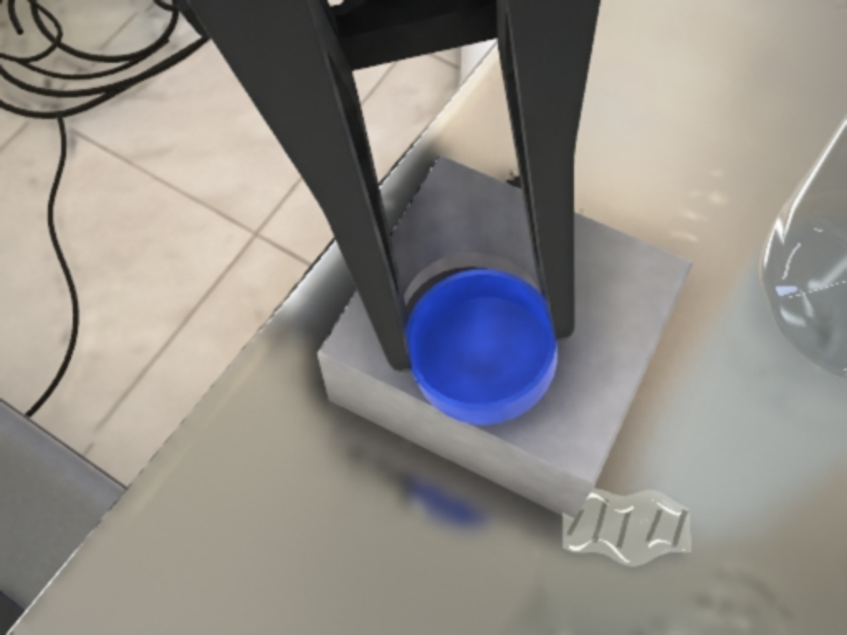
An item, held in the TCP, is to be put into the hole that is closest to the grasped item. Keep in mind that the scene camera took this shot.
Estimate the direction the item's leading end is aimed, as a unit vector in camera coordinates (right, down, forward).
[0.15, 0.41, 0.90]
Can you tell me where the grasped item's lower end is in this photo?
[485, 358]
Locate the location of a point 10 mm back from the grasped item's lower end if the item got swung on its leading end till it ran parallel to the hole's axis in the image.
[488, 338]
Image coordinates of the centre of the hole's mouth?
[473, 316]
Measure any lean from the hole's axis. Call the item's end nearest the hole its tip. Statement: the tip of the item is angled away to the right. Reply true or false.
true
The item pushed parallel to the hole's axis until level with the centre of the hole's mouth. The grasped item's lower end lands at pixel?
[482, 372]
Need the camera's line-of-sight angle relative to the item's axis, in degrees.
23°
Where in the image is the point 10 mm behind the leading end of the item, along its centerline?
[480, 339]
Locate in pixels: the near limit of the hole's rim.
[464, 385]
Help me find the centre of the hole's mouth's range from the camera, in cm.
20.4 cm
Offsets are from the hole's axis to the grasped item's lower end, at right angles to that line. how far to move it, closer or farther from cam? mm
farther, 12.7 mm
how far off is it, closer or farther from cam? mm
closer, 12.7 mm
